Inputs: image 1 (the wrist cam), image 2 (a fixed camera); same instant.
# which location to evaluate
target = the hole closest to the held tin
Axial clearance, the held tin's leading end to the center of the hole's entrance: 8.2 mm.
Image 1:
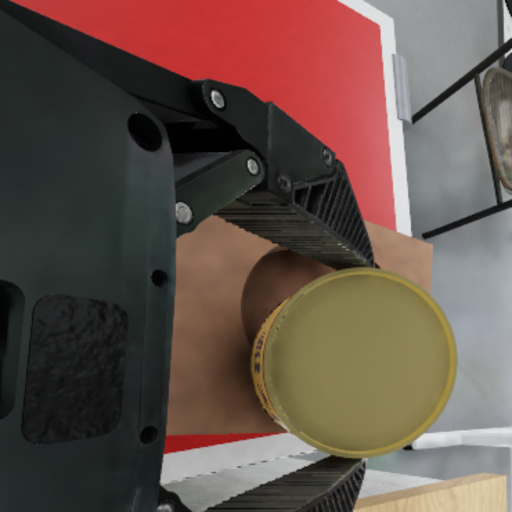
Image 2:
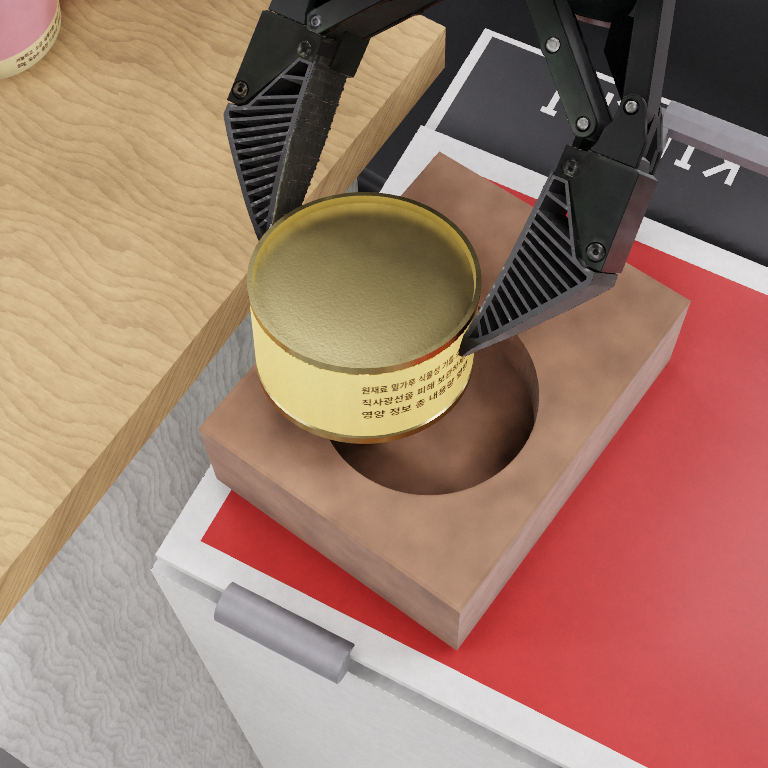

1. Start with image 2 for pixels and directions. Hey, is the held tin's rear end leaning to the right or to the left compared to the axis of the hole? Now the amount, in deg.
2 degrees right
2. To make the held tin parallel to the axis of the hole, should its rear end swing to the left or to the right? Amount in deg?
2 degrees left
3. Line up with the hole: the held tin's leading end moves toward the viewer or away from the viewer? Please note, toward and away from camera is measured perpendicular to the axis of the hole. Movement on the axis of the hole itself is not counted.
toward
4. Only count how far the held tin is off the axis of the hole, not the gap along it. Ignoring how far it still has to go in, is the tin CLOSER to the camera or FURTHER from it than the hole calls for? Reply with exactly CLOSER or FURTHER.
FURTHER
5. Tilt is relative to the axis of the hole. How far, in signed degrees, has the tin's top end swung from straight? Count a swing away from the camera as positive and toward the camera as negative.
+11°
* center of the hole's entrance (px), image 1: (331, 313)
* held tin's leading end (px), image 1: (344, 362)
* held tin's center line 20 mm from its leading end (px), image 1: (358, 361)
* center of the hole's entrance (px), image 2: (428, 391)
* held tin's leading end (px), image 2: (364, 353)
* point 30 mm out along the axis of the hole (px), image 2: (428, 351)
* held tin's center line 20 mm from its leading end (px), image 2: (364, 316)
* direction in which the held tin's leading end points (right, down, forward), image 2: [-0.01, 0.60, 0.80]
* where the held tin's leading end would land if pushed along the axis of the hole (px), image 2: (365, 364)
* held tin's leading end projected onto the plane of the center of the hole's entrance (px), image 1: (336, 363)
